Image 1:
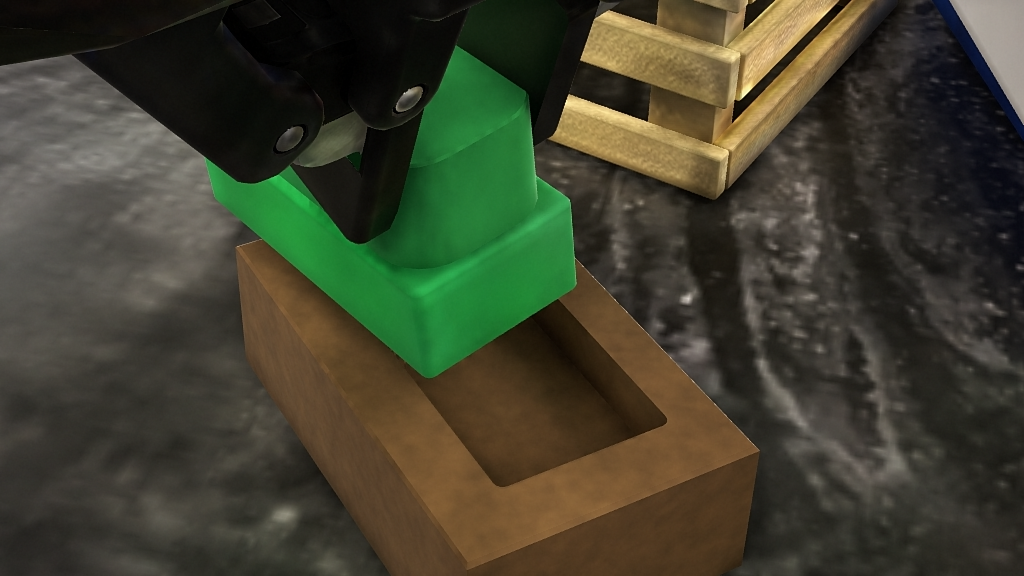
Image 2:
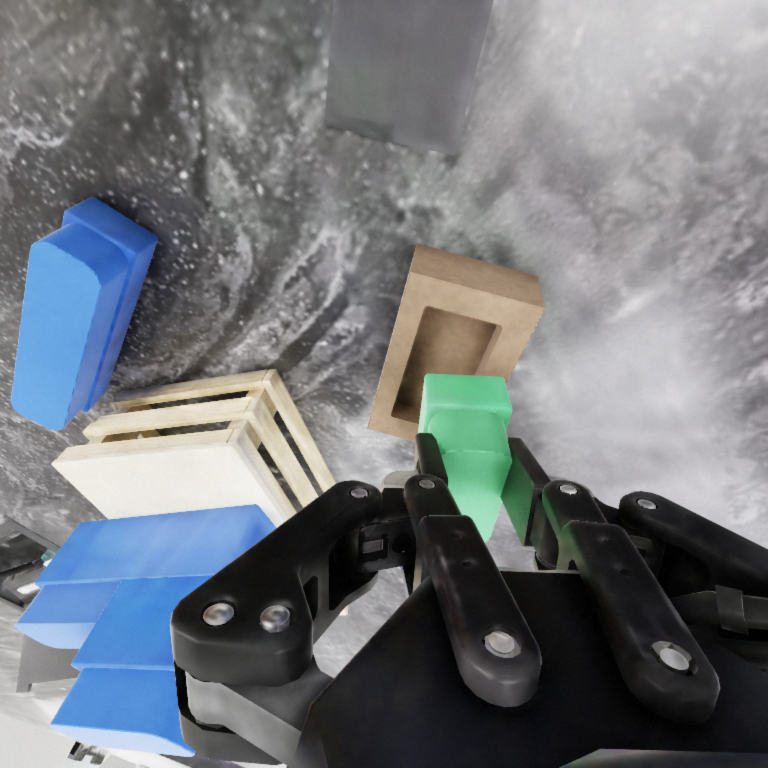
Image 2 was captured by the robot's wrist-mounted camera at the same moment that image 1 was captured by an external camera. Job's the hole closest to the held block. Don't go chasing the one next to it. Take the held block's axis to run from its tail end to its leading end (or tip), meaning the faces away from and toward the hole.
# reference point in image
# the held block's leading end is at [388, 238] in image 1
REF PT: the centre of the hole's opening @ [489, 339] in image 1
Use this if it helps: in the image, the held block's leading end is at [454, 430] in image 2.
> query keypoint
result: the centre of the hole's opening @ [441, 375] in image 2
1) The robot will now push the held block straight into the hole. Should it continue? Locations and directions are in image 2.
No. Swing the held block's tail end 7° left, pivoting on its leading end. Roll it 10° clockwise, as seen from its tail end. Shift the held block 7.3 mm left and 17.8 mm toward the camera. Then slide it straight in.
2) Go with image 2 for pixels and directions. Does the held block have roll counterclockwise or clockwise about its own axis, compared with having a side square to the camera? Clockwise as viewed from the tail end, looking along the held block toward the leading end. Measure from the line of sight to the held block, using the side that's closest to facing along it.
clockwise
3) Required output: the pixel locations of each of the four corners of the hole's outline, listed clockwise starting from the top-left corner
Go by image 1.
[325, 265], [482, 216], [671, 422], [498, 489]
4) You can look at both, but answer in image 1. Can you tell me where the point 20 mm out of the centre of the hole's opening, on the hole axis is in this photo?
[491, 247]
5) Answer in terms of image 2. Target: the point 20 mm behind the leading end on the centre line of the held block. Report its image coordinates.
[458, 466]
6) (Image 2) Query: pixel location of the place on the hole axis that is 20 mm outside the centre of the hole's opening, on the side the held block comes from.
[438, 406]
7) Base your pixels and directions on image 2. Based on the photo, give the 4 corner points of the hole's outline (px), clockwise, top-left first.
[425, 305], [503, 326], [454, 433], [390, 416]
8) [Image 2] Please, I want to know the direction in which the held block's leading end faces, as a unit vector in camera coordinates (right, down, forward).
[0.03, -0.65, 0.76]
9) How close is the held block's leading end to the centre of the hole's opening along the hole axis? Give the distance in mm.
15.5 mm
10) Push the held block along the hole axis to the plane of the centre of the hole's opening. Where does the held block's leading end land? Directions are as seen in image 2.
[455, 407]
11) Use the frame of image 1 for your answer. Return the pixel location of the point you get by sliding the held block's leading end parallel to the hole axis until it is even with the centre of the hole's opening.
[390, 309]
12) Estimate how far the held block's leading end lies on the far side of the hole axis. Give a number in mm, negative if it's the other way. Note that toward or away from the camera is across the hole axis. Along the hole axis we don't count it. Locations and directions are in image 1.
8.4
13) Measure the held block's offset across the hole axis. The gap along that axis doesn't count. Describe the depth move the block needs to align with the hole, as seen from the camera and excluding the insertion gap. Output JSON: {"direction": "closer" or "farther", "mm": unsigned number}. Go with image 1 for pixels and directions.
{"direction": "closer", "mm": 8.4}
